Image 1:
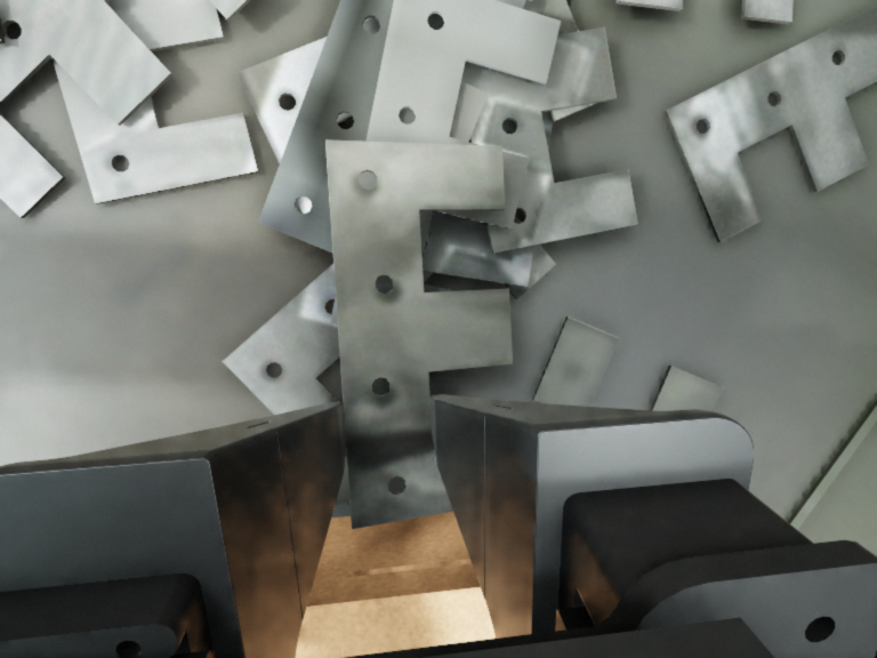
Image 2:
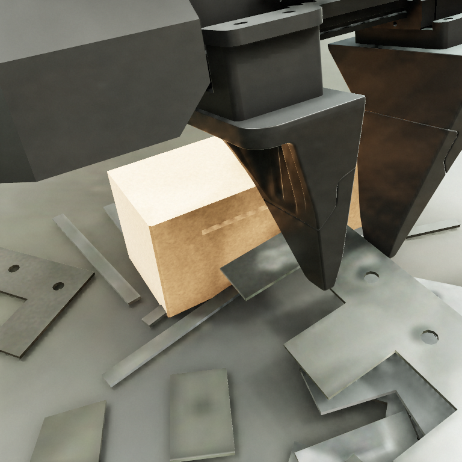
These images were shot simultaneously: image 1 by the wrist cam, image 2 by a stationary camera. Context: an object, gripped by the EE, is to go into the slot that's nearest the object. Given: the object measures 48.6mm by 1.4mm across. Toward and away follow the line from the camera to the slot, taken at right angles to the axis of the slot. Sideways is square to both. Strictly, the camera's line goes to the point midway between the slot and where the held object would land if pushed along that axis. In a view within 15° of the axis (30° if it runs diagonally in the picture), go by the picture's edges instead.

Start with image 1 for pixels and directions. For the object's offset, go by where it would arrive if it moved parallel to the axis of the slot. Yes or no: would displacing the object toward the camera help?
Yes

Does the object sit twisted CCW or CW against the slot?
It sits twisted 9° CCW.

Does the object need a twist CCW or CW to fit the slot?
It needs a 9° twist CW.

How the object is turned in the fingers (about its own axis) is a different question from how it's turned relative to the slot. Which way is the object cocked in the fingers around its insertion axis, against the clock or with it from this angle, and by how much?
Against the clock, 9°

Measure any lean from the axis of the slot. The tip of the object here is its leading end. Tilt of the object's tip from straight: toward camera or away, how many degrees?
Toward, 2°

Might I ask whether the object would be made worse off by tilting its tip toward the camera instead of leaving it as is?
Yes

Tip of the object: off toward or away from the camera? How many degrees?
Toward, 2°
